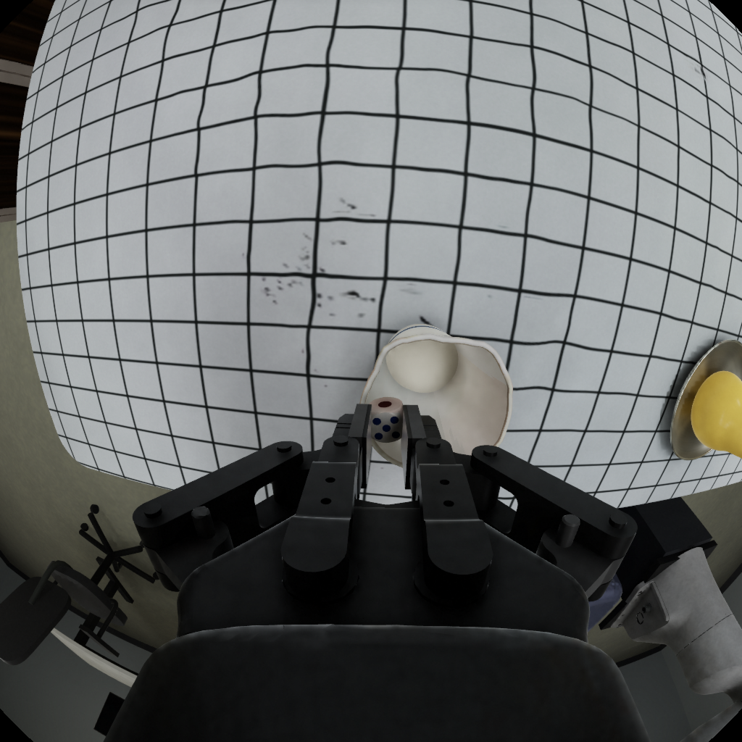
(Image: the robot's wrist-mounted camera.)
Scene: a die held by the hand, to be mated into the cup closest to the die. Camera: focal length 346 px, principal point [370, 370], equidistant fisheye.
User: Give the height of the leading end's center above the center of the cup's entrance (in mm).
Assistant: 1 mm
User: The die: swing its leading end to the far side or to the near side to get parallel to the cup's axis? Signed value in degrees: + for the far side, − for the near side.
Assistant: -0.8
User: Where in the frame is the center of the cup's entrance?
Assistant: [441, 408]
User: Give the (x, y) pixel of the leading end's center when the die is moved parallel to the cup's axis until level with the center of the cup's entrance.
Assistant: [386, 410]
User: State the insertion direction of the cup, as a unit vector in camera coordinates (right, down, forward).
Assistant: [0.05, -0.38, 0.92]
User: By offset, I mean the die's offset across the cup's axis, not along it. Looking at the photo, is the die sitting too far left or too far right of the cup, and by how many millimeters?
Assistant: Too far left, 26 mm
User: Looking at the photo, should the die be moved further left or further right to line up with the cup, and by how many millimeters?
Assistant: Further right, 26 mm
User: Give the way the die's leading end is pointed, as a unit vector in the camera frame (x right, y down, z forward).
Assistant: [0.05, -0.37, 0.93]
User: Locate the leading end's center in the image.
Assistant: [386, 411]
